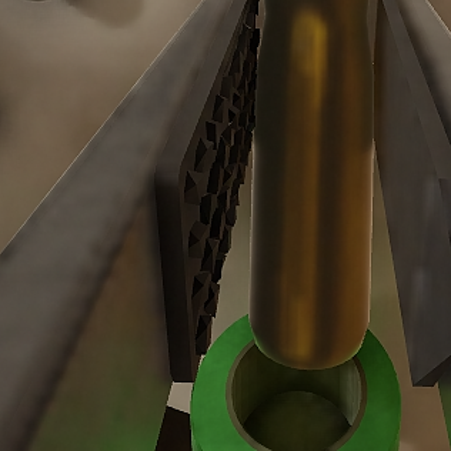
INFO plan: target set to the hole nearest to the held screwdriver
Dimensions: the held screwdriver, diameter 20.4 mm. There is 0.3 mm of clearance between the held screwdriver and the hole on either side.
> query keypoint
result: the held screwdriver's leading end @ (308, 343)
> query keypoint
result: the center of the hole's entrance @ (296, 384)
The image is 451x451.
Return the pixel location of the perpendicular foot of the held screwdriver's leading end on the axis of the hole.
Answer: (296, 364)
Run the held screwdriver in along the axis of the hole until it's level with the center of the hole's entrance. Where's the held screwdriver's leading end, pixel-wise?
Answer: (307, 362)
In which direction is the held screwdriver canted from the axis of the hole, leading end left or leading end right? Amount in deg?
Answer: 1° left
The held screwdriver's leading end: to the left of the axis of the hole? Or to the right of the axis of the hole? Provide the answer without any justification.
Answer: Right
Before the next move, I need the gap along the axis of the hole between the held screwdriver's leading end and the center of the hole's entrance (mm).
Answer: 4
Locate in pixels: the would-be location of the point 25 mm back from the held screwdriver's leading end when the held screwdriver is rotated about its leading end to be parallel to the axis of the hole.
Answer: (309, 215)
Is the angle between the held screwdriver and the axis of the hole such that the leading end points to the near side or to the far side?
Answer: Near side
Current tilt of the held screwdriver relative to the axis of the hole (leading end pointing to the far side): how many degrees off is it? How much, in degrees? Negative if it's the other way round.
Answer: -16
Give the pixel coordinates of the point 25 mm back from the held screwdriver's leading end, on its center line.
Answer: (311, 193)
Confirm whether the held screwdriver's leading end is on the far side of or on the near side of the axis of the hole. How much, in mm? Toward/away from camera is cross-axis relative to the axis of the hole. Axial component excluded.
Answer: 4 mm to the far side
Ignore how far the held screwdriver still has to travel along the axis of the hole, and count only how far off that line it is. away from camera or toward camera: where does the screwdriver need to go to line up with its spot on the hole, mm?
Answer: toward camera, 4 mm
